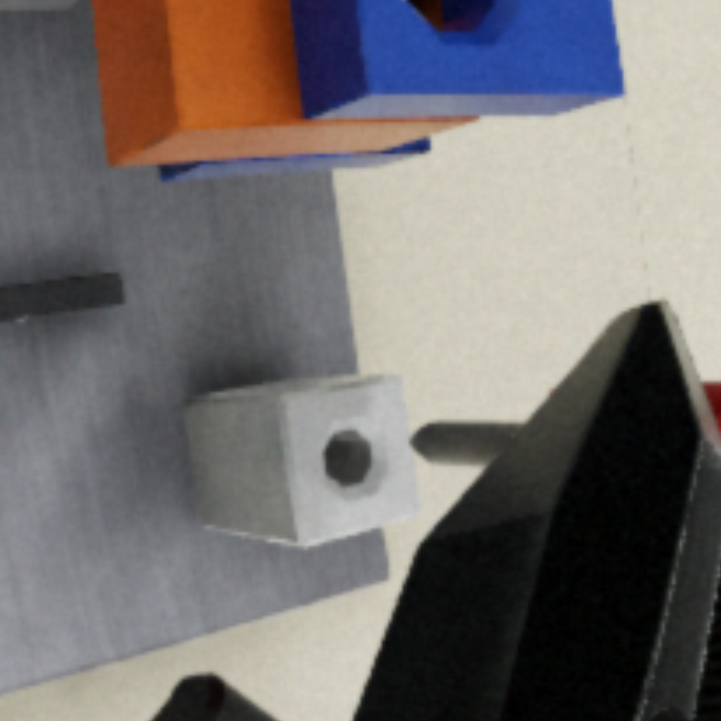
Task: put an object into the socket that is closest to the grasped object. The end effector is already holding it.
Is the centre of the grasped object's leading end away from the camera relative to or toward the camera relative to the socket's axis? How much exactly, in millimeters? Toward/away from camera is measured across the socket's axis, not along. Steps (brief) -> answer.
Leading end at (416, 441), socket at (354, 458)
Gap along the axis ≈ 17.4 mm
Pushed straight in, it lands at (351, 439)
Its miss has a component of 3.5 px toward the camera
Scale that way ≈ 5.3 px/mm
Offset = 3.5 / 5.3 = 0.7 mm
Answer: 0.7 mm toward

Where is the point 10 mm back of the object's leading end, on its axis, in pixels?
(457, 443)

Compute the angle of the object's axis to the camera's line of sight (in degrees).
35

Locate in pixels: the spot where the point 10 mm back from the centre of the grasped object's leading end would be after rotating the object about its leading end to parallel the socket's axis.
(458, 443)
